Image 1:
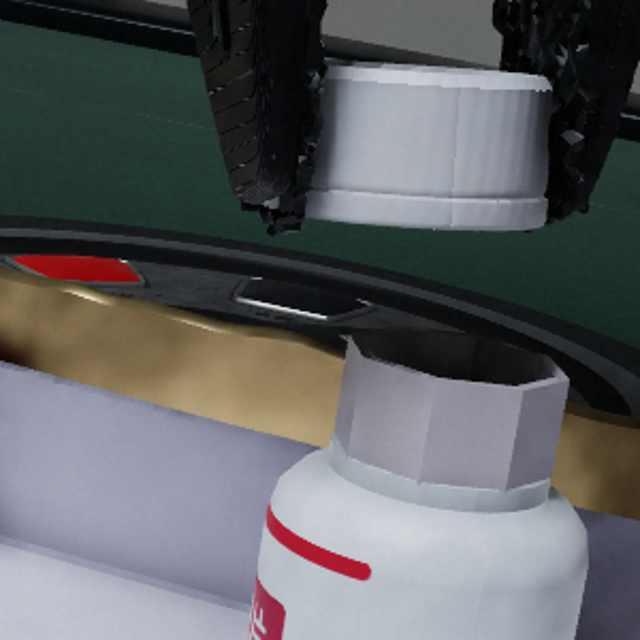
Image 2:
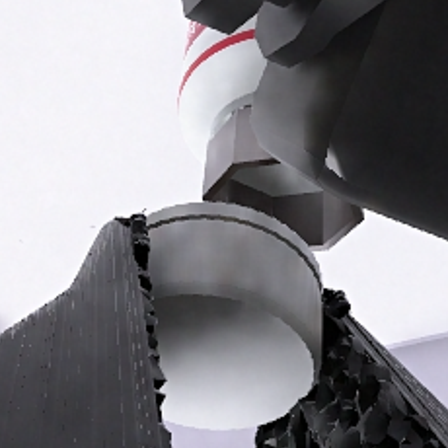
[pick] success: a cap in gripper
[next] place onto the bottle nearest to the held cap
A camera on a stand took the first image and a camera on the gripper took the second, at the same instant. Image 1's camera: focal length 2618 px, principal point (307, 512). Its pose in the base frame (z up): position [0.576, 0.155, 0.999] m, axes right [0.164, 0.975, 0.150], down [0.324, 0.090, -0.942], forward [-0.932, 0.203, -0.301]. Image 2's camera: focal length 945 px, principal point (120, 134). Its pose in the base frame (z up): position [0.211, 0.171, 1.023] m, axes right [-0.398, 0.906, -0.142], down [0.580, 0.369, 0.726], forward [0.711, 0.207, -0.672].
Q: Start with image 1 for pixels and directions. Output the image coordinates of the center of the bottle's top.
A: (458, 356)

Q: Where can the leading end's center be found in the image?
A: (403, 215)

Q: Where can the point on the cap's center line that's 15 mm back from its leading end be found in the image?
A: (413, 71)

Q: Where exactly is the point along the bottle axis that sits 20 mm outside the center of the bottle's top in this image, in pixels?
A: (490, 175)

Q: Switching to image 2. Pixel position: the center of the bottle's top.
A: (282, 208)

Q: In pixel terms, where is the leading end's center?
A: (214, 278)

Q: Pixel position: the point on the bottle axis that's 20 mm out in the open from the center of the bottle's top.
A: (278, 322)

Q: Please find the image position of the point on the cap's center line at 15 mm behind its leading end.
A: (205, 364)

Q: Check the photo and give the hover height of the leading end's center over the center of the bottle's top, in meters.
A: 0.0151 m

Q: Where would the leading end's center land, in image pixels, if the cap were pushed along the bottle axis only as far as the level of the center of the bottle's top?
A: (221, 195)

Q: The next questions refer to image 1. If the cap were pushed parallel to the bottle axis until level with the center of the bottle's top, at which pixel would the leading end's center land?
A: (380, 353)

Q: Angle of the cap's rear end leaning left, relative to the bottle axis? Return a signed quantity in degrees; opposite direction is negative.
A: 5

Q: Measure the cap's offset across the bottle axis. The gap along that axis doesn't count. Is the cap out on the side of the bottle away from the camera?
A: No

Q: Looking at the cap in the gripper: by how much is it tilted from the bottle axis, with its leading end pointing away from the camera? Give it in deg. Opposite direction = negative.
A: -6

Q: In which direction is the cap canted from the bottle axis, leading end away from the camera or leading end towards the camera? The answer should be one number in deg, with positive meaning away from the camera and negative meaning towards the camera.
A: -6

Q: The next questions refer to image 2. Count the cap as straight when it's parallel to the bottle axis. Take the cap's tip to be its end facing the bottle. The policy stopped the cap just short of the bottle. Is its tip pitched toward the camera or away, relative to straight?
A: Its tip is pitched away from the camera.

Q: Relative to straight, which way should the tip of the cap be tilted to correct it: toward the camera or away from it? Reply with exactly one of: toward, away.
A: toward
